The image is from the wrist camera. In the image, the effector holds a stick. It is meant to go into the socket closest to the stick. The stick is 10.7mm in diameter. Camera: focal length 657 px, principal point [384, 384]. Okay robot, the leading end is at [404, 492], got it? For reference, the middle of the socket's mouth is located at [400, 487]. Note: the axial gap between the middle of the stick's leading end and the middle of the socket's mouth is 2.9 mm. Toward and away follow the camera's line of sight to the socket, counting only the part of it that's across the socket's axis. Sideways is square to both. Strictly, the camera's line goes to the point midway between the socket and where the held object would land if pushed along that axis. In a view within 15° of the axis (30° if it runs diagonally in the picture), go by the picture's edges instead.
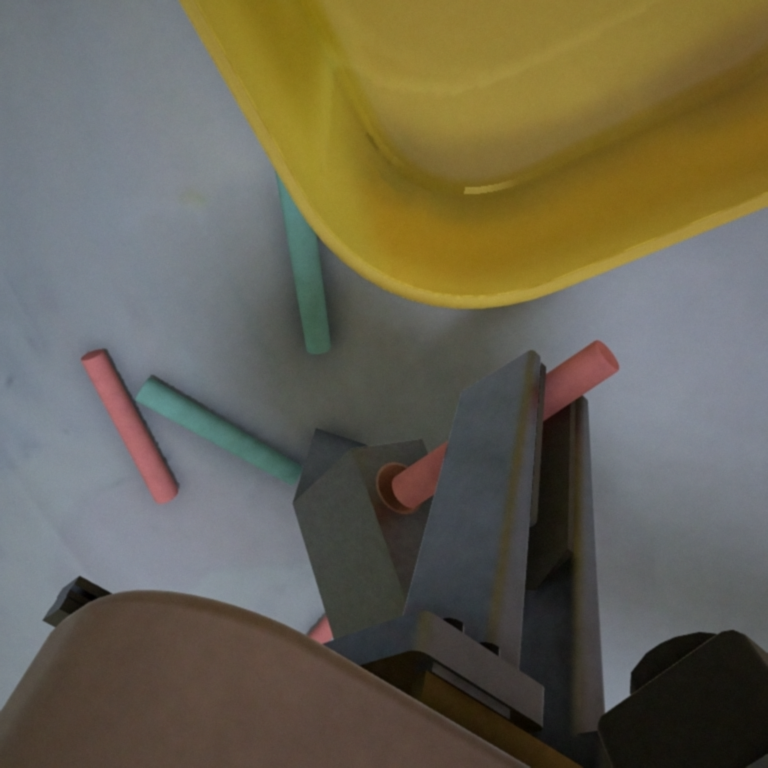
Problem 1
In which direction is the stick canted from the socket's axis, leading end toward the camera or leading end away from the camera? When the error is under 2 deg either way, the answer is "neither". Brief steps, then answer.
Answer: Leading end at [404, 492]
50 mm back along its center line: [534, 404]
If it were straight, that would be at [508, 415]
The difference has a component of 33.0 px away from the camera
At about 2.48 px/mm, that's 33.0 / 2.48 = 13.3 mm
Its back end leans asin(13.3 / 50) = 15° that way, so its leading end points toward the camera
Answer: toward

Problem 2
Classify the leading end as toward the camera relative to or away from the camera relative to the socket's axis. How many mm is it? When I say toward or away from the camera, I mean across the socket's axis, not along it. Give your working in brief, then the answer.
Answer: Leading end at [404, 492], socket at [400, 487]
Gap along the axis ≈ 2.9 mm
Pushed straight in, it lands at [399, 495]
Its miss has a component of 5.2 px toward the camera
Scale that way ≈ 2.56 px/mm
Offset = 5.2 / 2.56 = 2.0 mm
Answer: toward, 2.0 mm
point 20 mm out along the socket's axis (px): [435, 460]
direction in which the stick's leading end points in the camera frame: [-0.66, 0.54, 0.52]
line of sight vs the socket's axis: 39 deg
